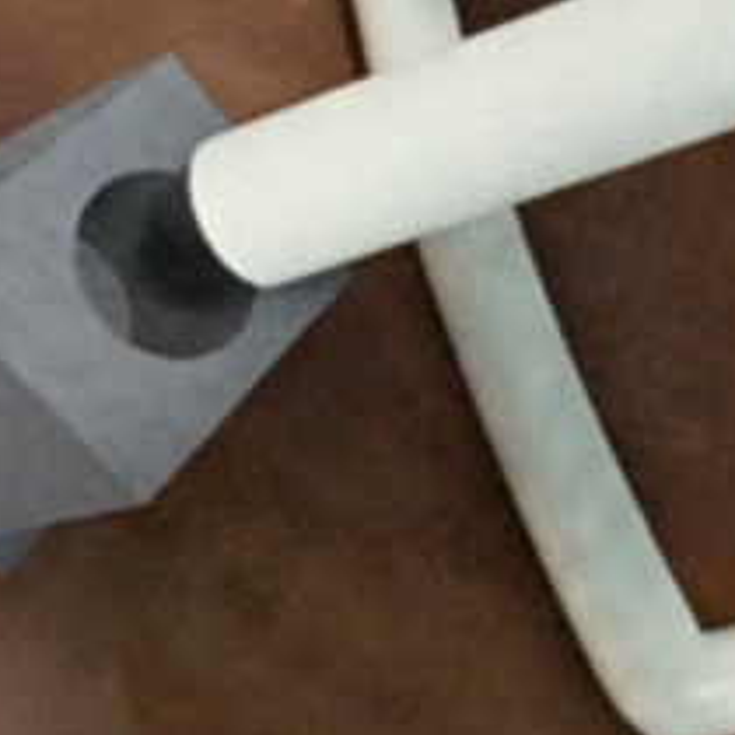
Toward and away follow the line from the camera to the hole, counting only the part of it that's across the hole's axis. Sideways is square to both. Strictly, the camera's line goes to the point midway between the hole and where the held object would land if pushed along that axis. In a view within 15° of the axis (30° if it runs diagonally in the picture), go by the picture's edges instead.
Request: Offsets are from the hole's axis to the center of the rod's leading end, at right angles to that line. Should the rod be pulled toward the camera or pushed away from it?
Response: pulled

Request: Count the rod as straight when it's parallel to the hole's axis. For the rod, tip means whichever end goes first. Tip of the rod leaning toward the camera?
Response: Yes

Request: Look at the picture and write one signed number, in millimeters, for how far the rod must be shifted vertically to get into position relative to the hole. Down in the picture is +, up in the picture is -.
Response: +2.1 mm

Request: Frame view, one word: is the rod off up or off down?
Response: up

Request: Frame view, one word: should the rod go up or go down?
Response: down
